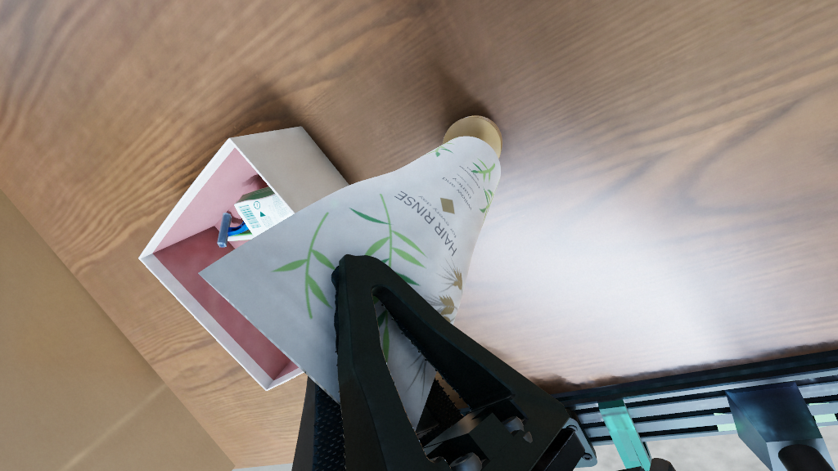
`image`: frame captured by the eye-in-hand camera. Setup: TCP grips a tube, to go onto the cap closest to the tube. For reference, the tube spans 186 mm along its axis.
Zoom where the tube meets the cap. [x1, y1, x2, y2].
[330, 70, 550, 290]
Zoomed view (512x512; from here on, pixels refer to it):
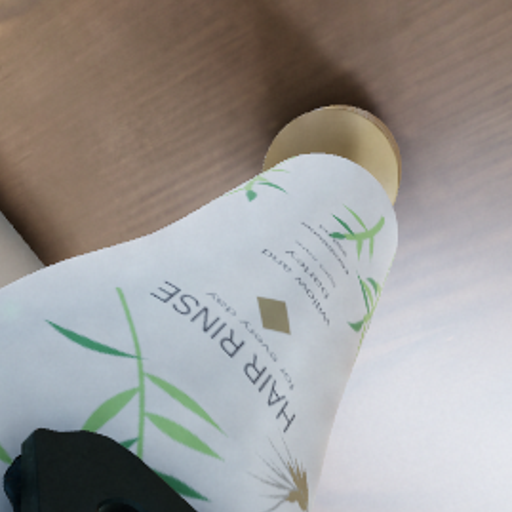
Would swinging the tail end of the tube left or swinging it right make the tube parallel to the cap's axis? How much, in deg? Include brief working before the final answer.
Leading end at (319, 232)
50 mm back along its center line: (274, 289)
If it were straight, that would be at (288, 274)
The difference has a component of 13.5 px left
At about 3.86 px/mm, that's 13.5 / 3.86 = 3.5 mm
Its tail end leans asin(3.5 / 50) = 4° that way, so its leading end points right
=> 4° right
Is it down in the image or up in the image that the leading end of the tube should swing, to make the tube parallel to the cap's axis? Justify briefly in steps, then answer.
Leading end at (319, 232)
50 mm back along its center line: (274, 289)
If it were straight, that would be at (288, 274)
The difference has a component of 15.9 px down in the image
At about 3.79 px/mm, that's 15.9 / 3.79 = 4.2 mm
Its tail end leans asin(4.2 / 50) = 5° that way, so its leading end points up in the image
=> Down
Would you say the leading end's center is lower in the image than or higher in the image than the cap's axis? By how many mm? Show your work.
Leading end at (319, 232), cap at (328, 181)
Gap along the axis ≈ 33.5 mm
Pushed straight on, it lands at (334, 212)
Its miss has a component of 30.4 px down in the image
Scale that way ≈ 2.93 px/mm
Offset = 30.4 / 2.93 = 10.4 mm
=> 10.4 mm lower
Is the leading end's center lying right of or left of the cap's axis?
Right
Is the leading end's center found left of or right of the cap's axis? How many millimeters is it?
2.6 mm right
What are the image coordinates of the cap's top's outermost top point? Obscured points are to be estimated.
(332, 107)
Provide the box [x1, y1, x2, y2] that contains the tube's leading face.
[244, 152, 397, 305]
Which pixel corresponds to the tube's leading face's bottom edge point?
(316, 305)
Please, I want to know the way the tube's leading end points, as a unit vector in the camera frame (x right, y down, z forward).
[0.35, -0.45, 0.82]
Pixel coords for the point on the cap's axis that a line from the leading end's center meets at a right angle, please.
(312, 198)
